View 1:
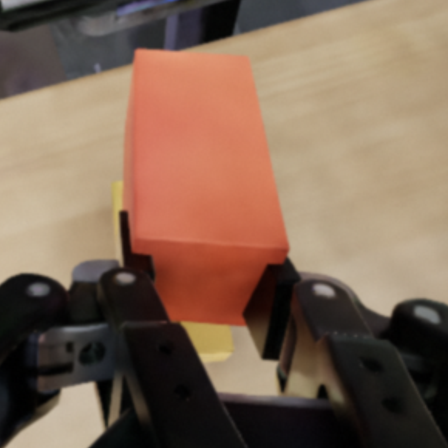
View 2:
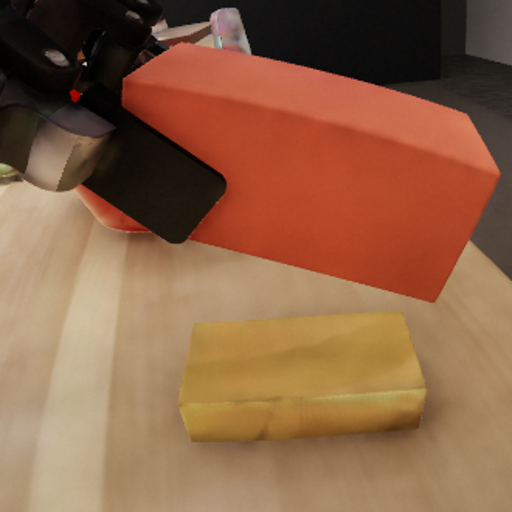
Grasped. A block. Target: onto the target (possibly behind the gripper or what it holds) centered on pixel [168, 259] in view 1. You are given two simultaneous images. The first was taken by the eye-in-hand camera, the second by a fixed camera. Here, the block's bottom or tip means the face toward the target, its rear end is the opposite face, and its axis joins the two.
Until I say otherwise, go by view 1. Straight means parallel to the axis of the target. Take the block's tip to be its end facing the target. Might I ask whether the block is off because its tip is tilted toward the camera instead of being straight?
Yes
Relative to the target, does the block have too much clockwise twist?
Yes.
